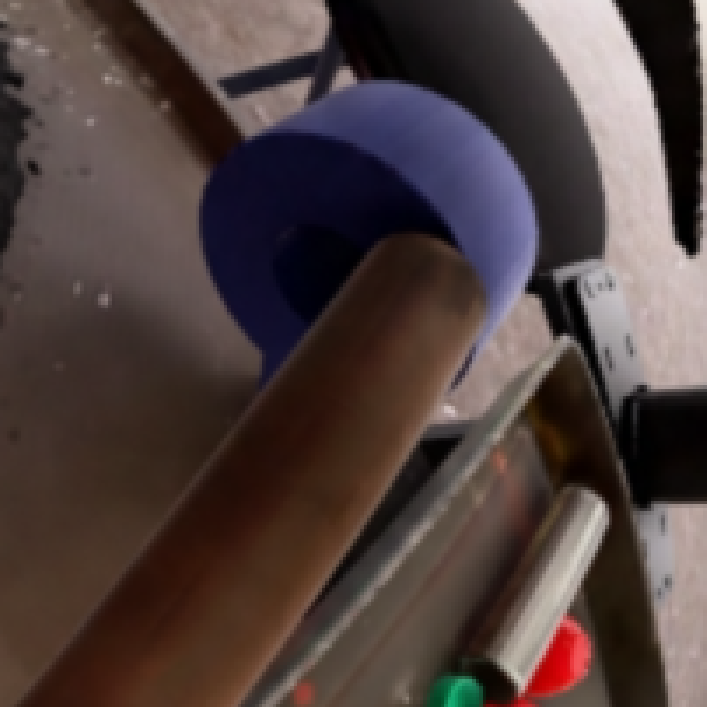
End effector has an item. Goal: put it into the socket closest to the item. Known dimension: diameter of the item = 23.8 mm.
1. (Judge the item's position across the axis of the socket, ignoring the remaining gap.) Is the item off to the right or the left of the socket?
It's off to the right.
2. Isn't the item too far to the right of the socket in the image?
Yes
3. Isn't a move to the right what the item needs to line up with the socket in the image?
No
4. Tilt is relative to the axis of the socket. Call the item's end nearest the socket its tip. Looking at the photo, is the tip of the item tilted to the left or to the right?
To the left.
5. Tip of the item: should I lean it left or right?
Right.
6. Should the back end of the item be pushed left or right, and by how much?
Left, 4.8°
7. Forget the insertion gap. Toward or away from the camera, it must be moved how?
Away from the camera
